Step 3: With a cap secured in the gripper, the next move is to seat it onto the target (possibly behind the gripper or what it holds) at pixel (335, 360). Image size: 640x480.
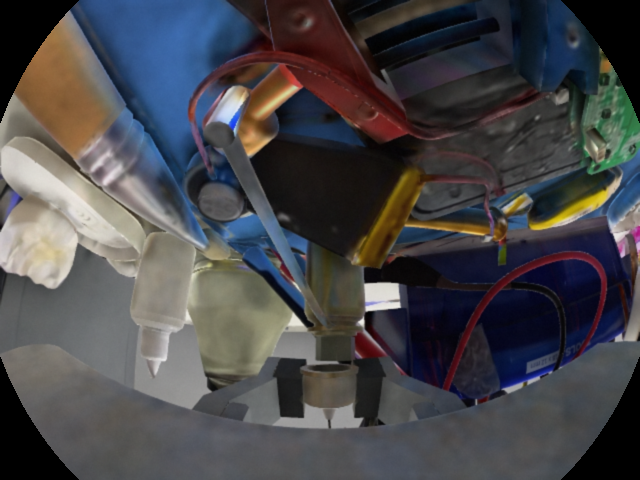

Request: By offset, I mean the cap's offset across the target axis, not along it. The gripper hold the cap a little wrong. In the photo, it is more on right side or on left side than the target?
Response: Left side

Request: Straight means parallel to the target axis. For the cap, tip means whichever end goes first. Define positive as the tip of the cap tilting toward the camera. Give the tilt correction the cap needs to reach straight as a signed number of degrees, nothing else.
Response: -5

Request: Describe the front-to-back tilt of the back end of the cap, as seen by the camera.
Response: Leaning away from the camera

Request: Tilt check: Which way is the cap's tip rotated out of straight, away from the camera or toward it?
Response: The tip is rotated 5° toward the camera.
